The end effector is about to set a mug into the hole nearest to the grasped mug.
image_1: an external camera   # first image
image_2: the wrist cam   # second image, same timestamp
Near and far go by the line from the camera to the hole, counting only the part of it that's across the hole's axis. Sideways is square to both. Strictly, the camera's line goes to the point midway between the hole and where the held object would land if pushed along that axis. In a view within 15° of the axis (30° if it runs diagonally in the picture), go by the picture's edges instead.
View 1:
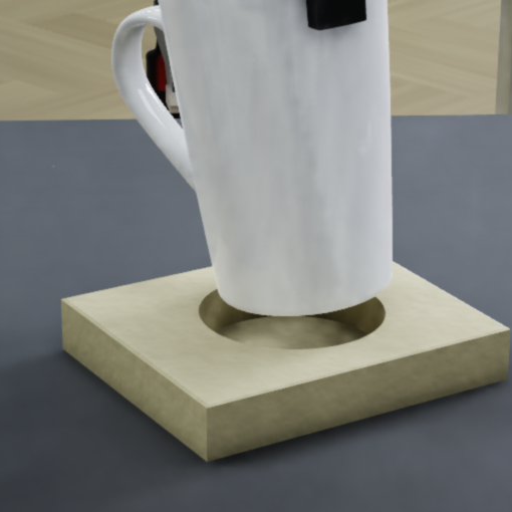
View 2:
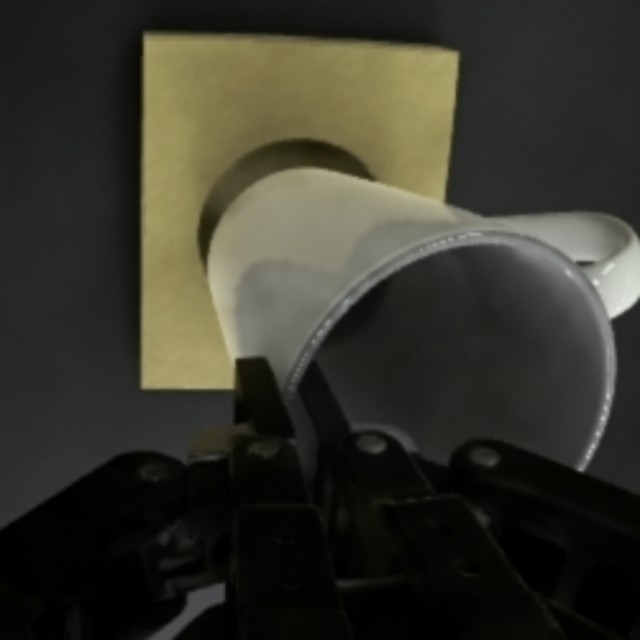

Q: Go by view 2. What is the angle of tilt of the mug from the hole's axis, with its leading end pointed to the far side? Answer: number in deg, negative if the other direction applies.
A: 1
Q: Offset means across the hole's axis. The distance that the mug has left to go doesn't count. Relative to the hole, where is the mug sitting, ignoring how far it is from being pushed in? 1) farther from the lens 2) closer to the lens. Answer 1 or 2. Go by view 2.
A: 1
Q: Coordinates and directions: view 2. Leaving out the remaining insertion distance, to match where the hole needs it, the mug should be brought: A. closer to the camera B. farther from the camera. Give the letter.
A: A
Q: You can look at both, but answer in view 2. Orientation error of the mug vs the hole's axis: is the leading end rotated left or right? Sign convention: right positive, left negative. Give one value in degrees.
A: -7
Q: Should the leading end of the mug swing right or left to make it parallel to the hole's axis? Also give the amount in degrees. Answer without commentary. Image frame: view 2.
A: Right, 7°
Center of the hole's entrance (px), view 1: [292, 310]
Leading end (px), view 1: [306, 284]
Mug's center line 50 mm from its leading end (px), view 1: [292, 162]
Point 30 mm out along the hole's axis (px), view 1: [293, 238]
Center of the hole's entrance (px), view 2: [297, 236]
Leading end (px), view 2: [301, 261]
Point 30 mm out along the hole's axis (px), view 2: [312, 265]
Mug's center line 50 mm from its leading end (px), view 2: [345, 306]
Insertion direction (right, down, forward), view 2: [-0.02, -0.38, 0.92]
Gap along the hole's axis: 9.6 mm
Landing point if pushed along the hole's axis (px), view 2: [296, 252]
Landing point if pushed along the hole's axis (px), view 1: [305, 307]
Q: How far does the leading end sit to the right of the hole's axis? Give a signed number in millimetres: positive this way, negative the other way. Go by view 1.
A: 5.1
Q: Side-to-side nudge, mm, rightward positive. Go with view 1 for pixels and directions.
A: -5.1 mm
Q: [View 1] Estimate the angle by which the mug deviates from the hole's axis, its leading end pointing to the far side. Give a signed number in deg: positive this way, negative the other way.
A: -2
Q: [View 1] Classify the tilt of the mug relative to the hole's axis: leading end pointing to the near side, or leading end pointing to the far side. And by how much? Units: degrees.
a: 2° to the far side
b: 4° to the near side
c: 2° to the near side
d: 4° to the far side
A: c
